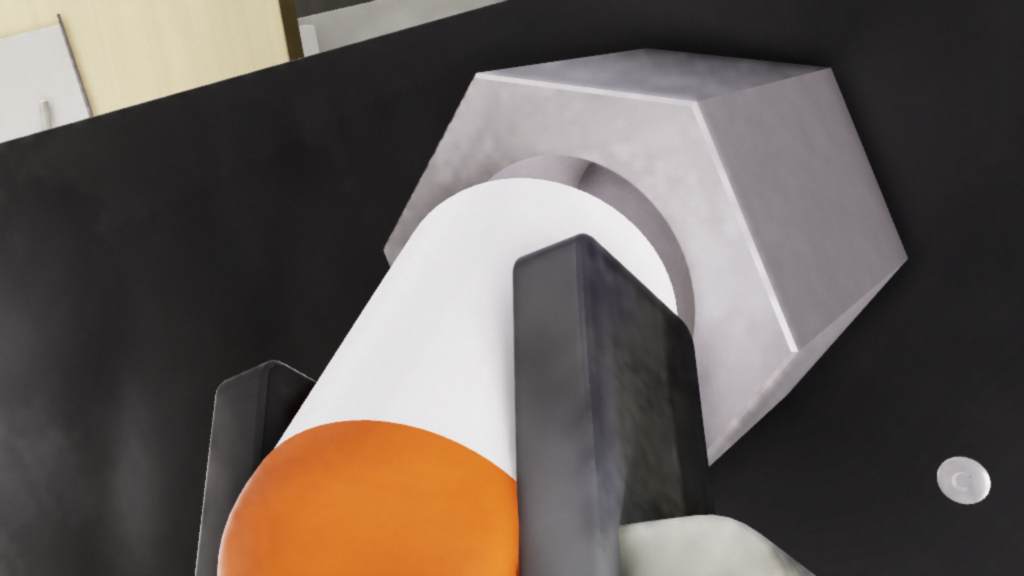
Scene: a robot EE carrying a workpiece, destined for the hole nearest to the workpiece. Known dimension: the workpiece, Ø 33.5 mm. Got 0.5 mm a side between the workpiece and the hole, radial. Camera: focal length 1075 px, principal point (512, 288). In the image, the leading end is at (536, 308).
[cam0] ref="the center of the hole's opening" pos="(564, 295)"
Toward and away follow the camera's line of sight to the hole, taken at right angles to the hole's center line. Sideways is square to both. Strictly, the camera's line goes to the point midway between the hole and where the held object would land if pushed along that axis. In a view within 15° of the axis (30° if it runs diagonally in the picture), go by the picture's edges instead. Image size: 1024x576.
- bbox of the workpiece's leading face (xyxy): [401, 176, 678, 426]
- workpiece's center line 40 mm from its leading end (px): (422, 530)
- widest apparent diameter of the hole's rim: 282 px
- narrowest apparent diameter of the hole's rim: 232 px
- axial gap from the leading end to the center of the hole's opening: 6.6 mm
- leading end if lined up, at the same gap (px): (535, 309)
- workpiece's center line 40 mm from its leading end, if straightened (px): (292, 425)
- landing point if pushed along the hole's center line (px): (564, 294)
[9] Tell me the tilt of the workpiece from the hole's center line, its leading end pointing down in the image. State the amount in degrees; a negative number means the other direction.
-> -19
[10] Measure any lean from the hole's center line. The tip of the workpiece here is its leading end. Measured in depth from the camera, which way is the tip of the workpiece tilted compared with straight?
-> Away from the camera
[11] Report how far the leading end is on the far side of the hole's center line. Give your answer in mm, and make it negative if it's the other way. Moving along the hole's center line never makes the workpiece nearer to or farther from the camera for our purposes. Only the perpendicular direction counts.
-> -0.2
